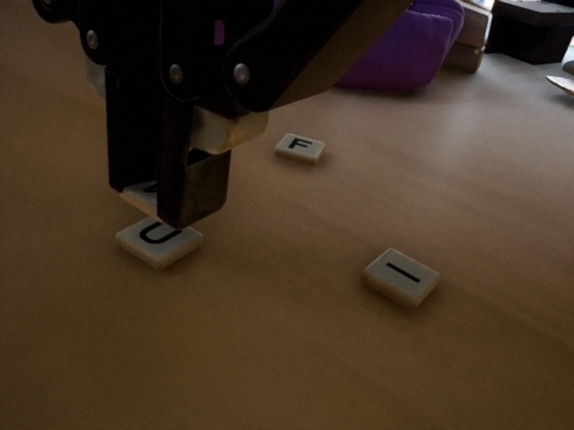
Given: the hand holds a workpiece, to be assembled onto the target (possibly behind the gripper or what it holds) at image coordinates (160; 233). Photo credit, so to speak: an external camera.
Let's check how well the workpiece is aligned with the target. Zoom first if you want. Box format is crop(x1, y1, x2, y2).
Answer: crop(70, 130, 240, 300)
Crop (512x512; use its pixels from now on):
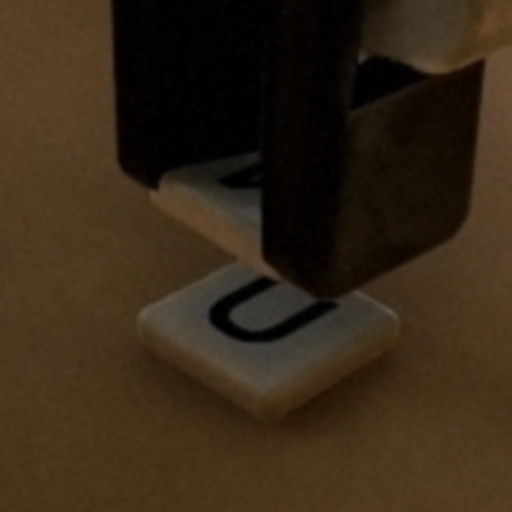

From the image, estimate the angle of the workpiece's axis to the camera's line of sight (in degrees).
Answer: 65 degrees

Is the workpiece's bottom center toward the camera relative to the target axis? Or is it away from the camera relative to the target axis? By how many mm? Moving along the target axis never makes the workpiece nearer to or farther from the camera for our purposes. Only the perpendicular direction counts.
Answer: away, 3.5 mm

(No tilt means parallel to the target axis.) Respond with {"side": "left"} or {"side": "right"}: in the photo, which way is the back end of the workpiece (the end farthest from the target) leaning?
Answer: {"side": "right"}

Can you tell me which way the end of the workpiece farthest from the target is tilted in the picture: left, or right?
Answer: Right

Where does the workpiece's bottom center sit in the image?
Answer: (281, 226)

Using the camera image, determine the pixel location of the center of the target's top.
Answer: (271, 311)

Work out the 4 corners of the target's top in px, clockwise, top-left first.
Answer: (130, 309), (272, 238), (406, 313), (269, 396)

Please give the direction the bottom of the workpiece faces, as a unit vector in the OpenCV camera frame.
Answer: [-0.27, 0.88, 0.39]

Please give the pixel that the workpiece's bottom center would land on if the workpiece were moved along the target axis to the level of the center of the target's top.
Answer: (279, 291)

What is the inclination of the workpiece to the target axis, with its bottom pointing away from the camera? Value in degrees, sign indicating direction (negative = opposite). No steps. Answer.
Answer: -7

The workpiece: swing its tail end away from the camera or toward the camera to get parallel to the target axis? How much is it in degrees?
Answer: toward, 7 degrees

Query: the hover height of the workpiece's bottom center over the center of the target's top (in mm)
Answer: 8.0 mm

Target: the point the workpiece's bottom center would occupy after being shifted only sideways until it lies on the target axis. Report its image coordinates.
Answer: (273, 245)

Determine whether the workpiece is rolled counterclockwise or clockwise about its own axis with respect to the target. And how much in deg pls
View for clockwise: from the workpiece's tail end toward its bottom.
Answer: clockwise, 2 degrees
